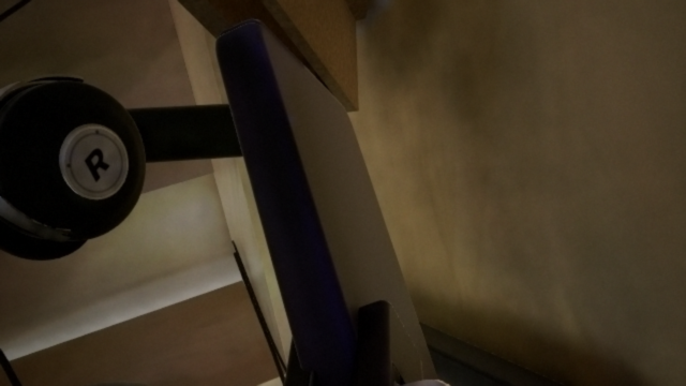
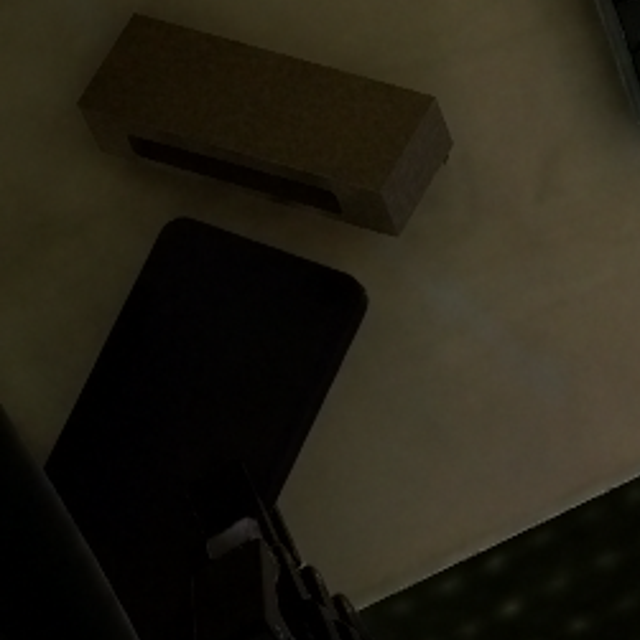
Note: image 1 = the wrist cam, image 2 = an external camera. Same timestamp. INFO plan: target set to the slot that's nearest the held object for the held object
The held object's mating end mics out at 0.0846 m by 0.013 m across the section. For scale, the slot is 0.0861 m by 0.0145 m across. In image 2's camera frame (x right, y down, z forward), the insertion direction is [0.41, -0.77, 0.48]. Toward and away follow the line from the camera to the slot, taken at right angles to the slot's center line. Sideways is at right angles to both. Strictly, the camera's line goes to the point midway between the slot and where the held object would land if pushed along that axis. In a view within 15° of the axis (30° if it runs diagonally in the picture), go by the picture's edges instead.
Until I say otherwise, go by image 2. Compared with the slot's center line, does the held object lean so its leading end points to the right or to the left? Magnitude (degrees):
left, 5°
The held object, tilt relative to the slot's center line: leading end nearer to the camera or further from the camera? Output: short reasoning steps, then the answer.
If it were straight, the held object would be seen about 65° from end-on
It's seen about 80° from end-on
Its back end leans 80 - 65 = 15° further from the camera, so its leading end points nearer to the camera
Final answer: nearer
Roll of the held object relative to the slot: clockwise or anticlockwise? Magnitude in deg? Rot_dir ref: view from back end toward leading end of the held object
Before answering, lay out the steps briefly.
Across its leading end, its midline runs from [183, 216] to [363, 280]
Matched to the slot, that would run from [182, 215] to [364, 281]
So it's rolled about 1° anticlockwise
Final answer: anticlockwise, 1°
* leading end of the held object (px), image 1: [290, 73]
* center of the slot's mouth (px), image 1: [281, 55]
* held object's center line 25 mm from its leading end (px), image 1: [313, 148]
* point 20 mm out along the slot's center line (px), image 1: [281, 110]
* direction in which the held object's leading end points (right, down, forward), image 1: [-0.30, -0.92, 0.25]
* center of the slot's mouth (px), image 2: [233, 173]
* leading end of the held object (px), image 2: [272, 248]
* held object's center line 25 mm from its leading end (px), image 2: [241, 312]
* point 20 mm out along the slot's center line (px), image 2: [206, 217]
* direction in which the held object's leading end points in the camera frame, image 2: [0.40, -0.89, 0.23]
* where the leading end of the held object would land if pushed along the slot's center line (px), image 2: [296, 208]
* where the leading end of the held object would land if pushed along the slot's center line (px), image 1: [289, 19]
